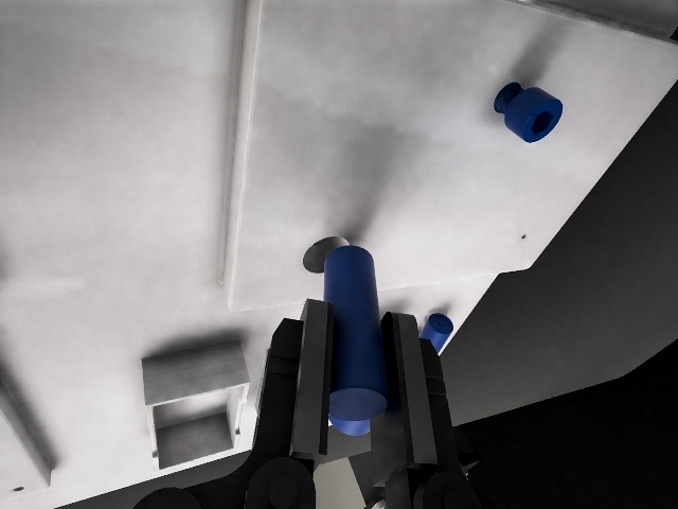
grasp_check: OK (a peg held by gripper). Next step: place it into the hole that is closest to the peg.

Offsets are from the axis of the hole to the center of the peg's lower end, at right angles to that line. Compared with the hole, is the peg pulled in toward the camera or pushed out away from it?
Pulled in

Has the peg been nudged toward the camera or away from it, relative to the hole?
Toward it

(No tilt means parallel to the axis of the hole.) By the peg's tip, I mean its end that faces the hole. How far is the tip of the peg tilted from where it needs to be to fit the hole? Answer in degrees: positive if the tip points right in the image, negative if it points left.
+18°

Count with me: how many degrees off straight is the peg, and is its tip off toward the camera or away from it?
14 degrees, away from the camera.

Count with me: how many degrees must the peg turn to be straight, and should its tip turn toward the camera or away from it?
14 degrees, toward the camera.

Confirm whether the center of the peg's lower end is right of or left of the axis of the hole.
Right

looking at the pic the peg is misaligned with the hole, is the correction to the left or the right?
to the left

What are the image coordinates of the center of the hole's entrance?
(326, 255)

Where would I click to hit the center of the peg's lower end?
(349, 263)

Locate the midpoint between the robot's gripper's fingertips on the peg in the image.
(351, 346)

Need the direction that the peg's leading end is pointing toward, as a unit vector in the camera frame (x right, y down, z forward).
[0.00, -0.65, 0.76]

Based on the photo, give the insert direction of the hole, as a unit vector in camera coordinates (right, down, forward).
[-0.37, -0.68, 0.63]

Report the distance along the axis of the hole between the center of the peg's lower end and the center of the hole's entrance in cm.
0.80 cm

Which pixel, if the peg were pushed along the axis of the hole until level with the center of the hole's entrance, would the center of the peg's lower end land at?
(340, 246)
